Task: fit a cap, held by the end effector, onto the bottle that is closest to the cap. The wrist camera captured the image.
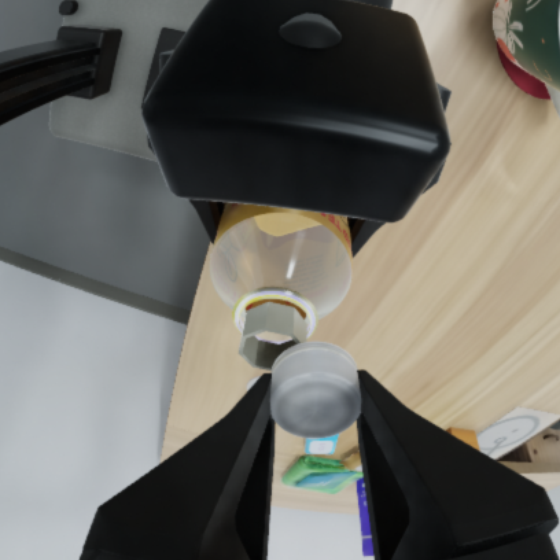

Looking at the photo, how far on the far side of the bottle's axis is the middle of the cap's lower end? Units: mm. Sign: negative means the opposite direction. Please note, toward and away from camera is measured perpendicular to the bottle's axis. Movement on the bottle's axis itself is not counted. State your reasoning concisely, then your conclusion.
Leading end at [314, 377], bottle at [271, 351]
Gap along the axis ≈ 7.2 mm
Pushed straight on, it lands at [314, 361]
Its miss has a component of 7.3 px away from the camera
Scale that way ≈ 1.78 px/mm
Offset = 7.3 / 1.78 = 4.1 mm
Final answer: 4.1

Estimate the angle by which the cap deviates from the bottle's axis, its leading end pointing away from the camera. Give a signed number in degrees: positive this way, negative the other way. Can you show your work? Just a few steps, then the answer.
If it were straight, the cap would be seen about 55° from end-on
It's seen about 40° from end-on
Its back end leans 55 - 40 = 15° towards the camera, so its leading end points away from the camera
Final answer: 15

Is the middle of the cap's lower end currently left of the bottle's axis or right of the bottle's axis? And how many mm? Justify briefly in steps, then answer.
Leading end at [314, 377], bottle at [271, 351]
Gap along the axis ≈ 7.2 mm
Pushed straight on, it lands at [314, 361]
Its miss has a component of 43.3 px right
Scale that way ≈ 2.87 px/mm
Offset = 43.3 / 2.87 = 15.1 mm
Final answer: 15.1 mm right
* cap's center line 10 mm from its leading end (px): [315, 397]
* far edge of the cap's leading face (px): [311, 408]
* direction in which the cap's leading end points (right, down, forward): [0.00, -0.48, 0.88]
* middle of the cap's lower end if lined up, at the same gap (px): [270, 368]
